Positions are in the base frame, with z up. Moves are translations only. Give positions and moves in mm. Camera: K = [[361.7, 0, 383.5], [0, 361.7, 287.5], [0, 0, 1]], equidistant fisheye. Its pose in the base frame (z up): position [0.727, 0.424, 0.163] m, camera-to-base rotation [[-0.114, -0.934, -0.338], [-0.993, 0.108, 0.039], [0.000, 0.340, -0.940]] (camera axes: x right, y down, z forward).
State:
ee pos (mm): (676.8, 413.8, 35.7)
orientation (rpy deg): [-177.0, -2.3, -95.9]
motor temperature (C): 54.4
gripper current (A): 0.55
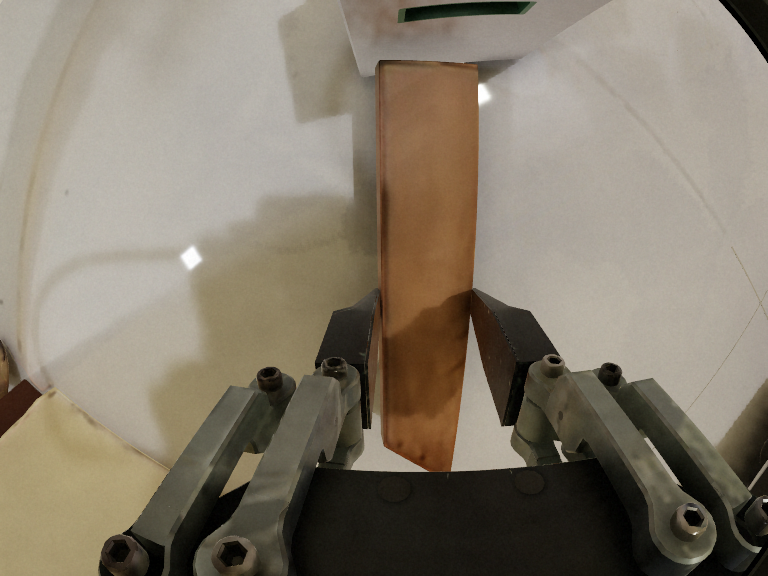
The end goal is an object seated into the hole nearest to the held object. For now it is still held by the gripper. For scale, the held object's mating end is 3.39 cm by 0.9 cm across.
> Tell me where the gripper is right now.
(676.8, 413.8, 35.7)
